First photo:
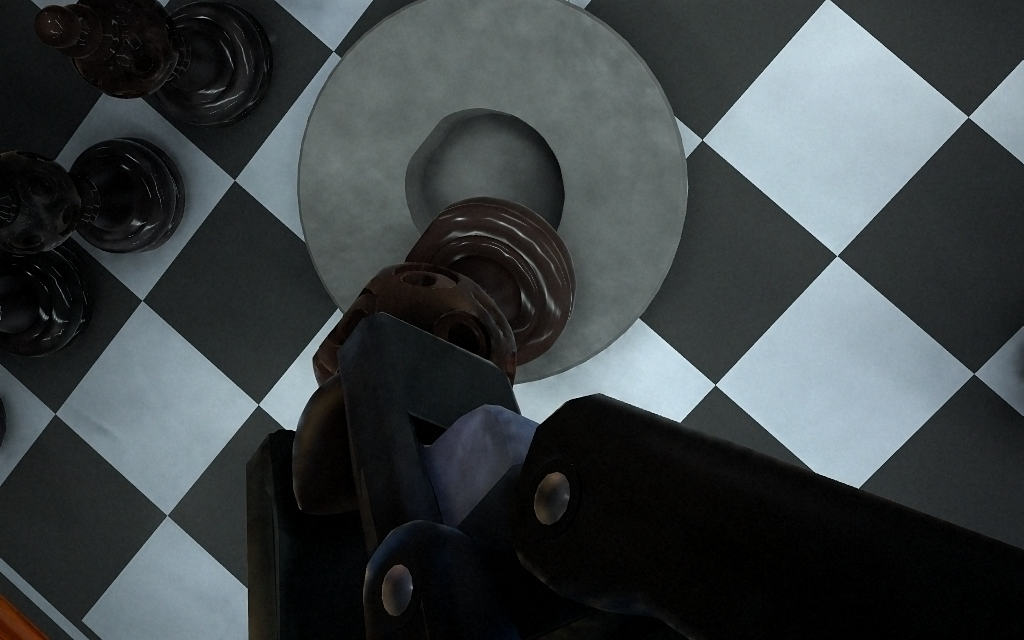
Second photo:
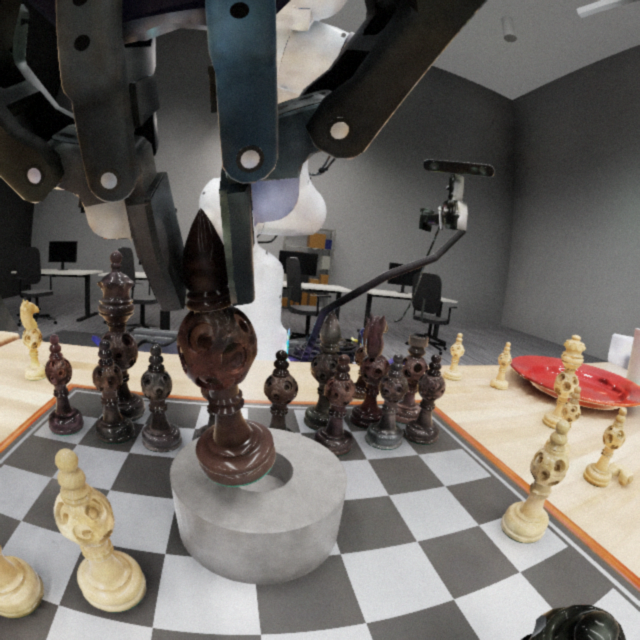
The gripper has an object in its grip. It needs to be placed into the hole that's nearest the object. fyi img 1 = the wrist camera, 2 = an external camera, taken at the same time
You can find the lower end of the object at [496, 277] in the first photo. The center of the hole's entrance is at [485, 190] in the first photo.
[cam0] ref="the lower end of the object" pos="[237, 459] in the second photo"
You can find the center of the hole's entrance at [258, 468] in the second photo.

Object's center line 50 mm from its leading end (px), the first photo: [419, 371]
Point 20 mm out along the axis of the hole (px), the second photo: [259, 430]
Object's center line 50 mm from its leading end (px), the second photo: [215, 339]
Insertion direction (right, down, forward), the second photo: [-0.10, 0.98, 0.17]
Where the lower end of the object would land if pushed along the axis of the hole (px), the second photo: [238, 487]
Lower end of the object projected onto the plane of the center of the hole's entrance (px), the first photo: [509, 271]
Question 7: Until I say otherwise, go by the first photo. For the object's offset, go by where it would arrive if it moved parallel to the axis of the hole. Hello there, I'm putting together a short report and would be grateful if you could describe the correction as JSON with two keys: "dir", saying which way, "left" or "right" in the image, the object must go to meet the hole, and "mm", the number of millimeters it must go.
{"dir": "left", "mm": 4.9}
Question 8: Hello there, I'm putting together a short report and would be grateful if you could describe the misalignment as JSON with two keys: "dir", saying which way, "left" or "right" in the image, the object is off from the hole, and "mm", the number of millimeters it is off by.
{"dir": "right", "mm": 4.9}
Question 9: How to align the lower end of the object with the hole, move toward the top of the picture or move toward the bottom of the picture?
Up
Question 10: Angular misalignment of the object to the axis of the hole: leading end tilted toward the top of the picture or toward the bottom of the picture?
Up
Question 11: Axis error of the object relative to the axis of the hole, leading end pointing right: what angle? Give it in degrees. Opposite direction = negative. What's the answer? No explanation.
+2
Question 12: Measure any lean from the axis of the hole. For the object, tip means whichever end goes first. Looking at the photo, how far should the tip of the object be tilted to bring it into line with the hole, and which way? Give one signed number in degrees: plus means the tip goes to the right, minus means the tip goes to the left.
-2°
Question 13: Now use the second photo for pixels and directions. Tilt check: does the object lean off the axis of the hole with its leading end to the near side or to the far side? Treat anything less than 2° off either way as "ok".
Far side
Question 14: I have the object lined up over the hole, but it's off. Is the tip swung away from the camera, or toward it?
Away from the camera.
